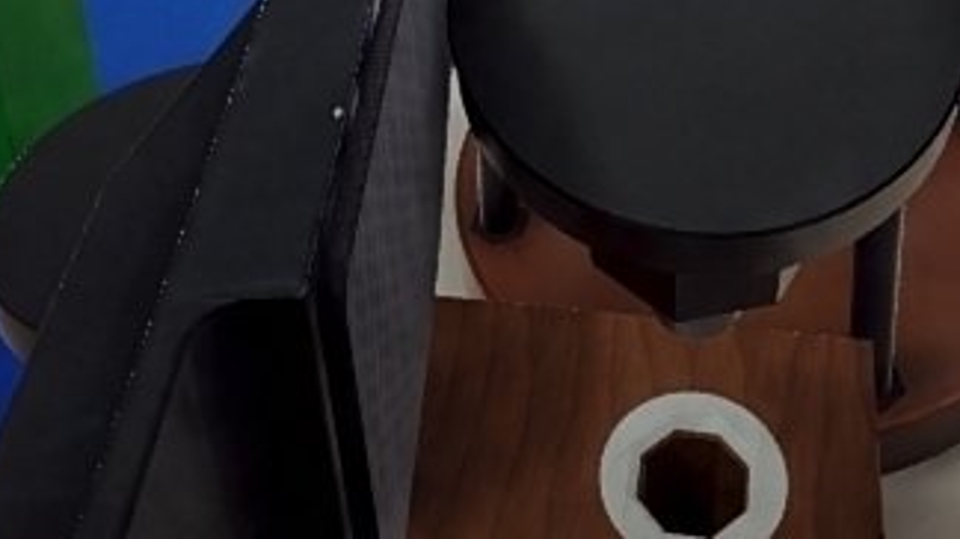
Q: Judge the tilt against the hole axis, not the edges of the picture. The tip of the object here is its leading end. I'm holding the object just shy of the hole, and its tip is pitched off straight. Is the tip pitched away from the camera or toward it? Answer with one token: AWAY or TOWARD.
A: AWAY
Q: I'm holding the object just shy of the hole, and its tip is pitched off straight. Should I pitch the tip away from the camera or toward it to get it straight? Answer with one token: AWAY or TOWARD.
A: TOWARD
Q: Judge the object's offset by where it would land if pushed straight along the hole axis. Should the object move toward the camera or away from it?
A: toward
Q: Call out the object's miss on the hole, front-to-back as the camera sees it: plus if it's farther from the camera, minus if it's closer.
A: +6.1 mm
